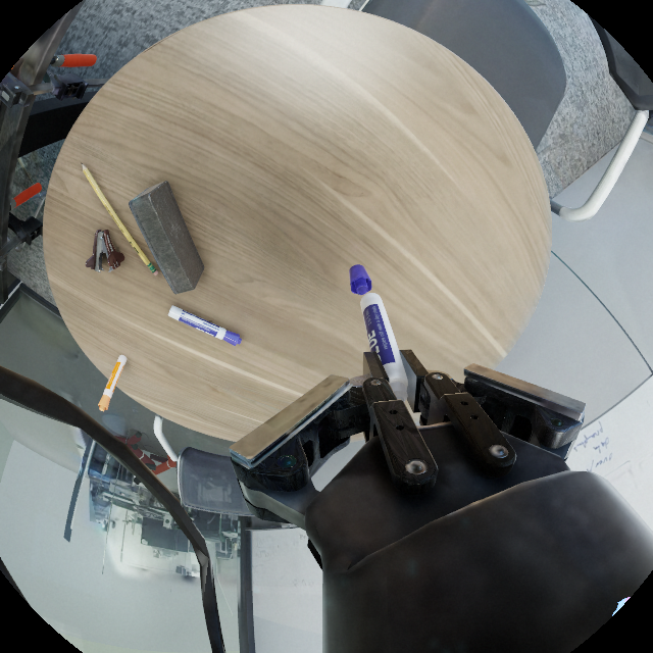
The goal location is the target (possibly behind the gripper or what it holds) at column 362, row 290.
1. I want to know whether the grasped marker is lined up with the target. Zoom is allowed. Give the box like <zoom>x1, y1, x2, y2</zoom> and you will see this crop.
<zoom>320, 230, 430, 340</zoom>
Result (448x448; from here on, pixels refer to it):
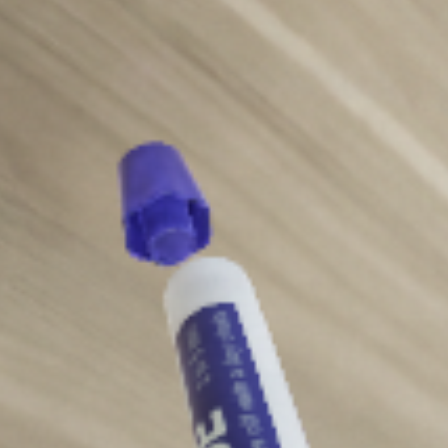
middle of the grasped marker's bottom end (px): (207, 294)
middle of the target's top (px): (172, 247)
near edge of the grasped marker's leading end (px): (197, 258)
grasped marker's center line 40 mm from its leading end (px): (242, 416)
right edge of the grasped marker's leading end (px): (249, 283)
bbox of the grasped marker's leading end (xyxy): [164, 256, 250, 330]
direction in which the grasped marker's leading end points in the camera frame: [-0.01, -0.58, 0.81]
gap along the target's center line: 15 mm
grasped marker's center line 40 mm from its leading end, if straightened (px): (249, 443)
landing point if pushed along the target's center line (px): (194, 249)
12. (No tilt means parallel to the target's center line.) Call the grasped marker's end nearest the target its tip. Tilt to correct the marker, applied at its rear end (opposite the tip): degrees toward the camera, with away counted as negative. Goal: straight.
-9°
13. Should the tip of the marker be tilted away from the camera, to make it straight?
No
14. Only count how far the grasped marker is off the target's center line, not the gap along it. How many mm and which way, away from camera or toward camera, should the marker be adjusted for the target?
2 mm toward the camera.
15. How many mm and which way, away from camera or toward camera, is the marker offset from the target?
2 mm away from the camera.
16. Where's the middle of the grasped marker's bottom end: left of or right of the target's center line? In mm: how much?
right, 4 mm
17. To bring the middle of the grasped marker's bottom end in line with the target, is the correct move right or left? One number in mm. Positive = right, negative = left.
-4
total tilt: 9 degrees
